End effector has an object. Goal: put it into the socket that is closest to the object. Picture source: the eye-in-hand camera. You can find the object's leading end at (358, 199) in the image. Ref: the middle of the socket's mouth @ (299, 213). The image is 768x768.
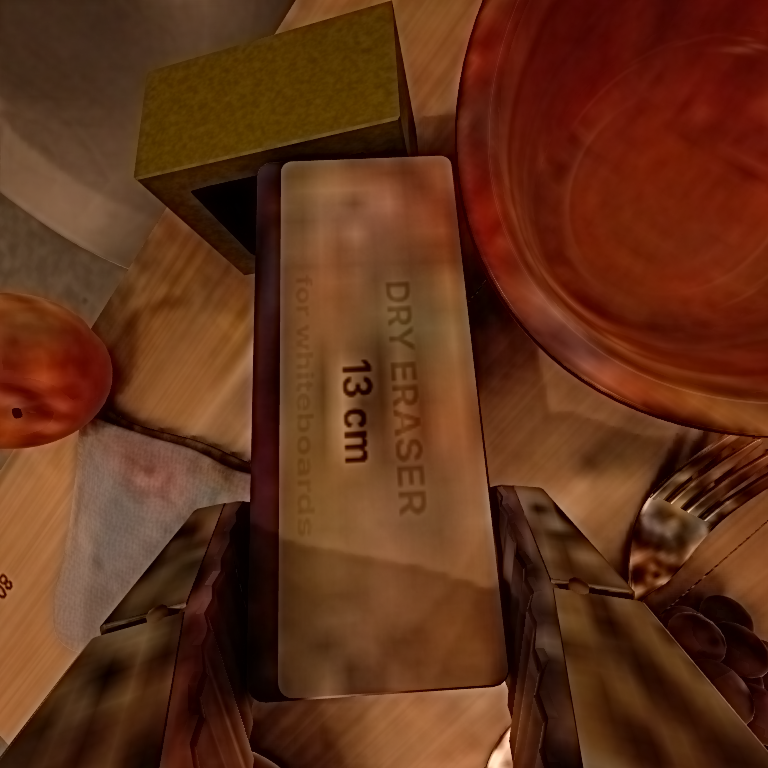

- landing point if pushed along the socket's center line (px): (358, 189)
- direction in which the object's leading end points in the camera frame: [-0.05, -0.97, 0.22]
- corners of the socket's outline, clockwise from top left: (188, 190), (365, 151), (391, 232), (253, 256)

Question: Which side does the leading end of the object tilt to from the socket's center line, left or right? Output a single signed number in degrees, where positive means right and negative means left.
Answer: -1
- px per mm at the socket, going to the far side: 2.0
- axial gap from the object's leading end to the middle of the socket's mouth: 4 mm

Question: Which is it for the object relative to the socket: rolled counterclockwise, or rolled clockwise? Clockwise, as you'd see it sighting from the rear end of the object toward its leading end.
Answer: clockwise
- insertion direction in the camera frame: [-0.05, -0.97, 0.24]

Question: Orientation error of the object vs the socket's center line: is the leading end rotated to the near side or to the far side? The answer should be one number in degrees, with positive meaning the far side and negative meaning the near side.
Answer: -1

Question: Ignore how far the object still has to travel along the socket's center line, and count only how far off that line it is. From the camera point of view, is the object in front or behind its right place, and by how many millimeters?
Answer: In front, 13 mm

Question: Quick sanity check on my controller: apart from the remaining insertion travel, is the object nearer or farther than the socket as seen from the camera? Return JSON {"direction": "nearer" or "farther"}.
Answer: {"direction": "nearer"}
